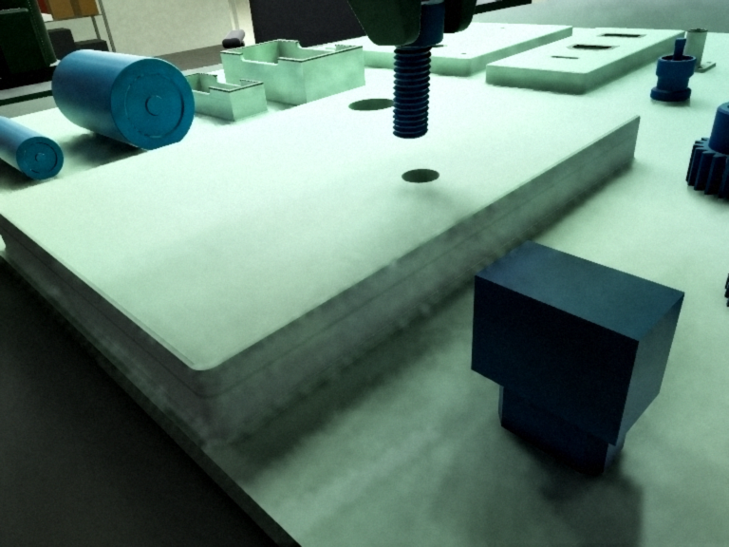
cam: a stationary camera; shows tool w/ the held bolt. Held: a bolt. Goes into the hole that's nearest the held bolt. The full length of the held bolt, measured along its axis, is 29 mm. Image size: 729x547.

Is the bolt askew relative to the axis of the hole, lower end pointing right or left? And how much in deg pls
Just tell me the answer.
left, 3°
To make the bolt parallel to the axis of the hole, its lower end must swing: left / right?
right
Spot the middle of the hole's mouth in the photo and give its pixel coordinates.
(420, 175)
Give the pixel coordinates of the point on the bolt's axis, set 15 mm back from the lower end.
(412, 67)
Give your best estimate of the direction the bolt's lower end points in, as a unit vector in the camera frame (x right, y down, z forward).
[0.02, 0.83, 0.56]
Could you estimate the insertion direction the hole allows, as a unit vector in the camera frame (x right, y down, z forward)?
[0.08, 0.86, 0.51]
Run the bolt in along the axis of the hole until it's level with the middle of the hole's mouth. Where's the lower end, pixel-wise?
(411, 173)
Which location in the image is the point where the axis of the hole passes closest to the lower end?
(419, 134)
